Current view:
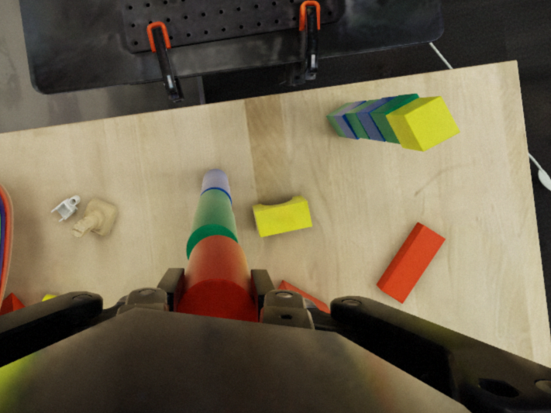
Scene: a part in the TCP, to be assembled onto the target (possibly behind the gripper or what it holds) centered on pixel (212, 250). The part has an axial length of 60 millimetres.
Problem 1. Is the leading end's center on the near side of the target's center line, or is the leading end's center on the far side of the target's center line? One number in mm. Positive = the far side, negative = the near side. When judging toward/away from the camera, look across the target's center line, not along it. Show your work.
Leading end at (217, 264), target at (212, 250)
Gap along the axis ≈ 16.6 mm
Pushed straight on, it lands at (217, 251)
Its miss has a component of 0.9 px to the far side
Scale that way ≈ 1.8 px/mm
Offset = 0.9 / 1.8 = 0.5 mm
Final answer: 0.5

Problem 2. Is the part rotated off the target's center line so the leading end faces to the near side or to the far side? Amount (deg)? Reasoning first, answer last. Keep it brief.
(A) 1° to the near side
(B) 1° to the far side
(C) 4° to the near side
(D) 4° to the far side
If it were straight, the part would be seen about 22° from end-on
It's seen about 18° from end-on
Its tail end leans 22 - 18 = 4° to the near side, so its leading end points to the far side
Final answer: D

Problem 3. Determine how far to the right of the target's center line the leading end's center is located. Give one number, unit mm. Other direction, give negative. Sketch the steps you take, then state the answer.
Leading end at (217, 264), target at (212, 250)
Gap along the axis ≈ 16.6 mm
Pushed straight on, it lands at (217, 251)
Its miss has a component of 5.0 px right
Scale that way ≈ 1.82 px/mm
Offset = 5.0 / 1.82 = 2.7 mm
Final answer: 2.7
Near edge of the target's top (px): (213, 224)
